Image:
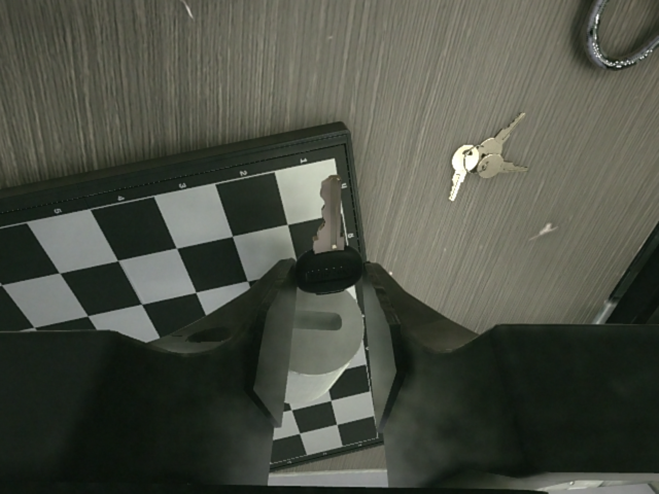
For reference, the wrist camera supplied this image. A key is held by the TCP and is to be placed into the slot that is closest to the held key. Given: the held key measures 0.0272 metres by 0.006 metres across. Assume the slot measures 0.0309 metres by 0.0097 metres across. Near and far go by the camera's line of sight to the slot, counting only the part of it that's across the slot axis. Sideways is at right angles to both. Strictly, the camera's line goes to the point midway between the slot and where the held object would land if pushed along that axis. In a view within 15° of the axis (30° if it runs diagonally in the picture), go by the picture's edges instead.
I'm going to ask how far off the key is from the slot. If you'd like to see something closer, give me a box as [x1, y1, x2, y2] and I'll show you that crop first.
[250, 120, 490, 360]
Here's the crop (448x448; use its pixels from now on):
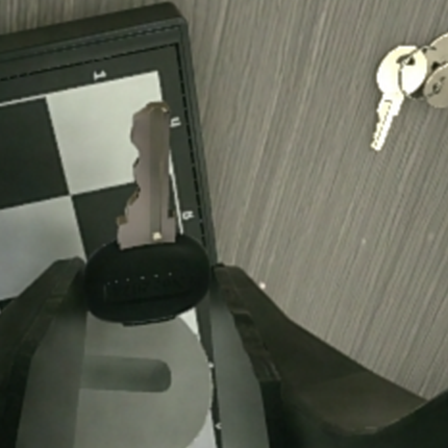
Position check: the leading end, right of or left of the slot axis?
right
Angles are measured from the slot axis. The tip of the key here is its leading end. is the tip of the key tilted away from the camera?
yes
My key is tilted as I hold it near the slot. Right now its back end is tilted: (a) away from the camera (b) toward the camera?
b
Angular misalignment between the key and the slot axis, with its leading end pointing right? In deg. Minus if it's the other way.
12
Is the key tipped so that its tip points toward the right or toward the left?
Its tip points toward the right.
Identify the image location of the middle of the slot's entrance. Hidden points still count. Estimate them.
(113, 373)
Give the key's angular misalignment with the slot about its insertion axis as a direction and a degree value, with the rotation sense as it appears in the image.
anticlockwise 7 deg
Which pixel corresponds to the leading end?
(146, 314)
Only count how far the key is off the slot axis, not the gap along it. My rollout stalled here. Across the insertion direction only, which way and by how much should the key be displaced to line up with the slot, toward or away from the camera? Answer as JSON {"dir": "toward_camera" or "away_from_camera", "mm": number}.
{"dir": "toward_camera", "mm": 1}
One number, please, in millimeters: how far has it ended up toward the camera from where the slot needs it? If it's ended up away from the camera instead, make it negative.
-1 mm
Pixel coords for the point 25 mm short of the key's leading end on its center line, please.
(146, 251)
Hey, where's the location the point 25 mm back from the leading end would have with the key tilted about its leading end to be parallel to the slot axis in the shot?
(175, 252)
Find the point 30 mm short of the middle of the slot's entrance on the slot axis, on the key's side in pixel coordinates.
(138, 315)
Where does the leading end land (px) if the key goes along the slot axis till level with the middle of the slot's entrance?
(120, 372)
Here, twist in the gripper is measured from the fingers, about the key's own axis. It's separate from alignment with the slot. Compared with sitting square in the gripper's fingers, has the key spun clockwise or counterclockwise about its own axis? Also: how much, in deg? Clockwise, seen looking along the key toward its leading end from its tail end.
9 deg counterclockwise
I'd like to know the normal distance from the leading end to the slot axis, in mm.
2
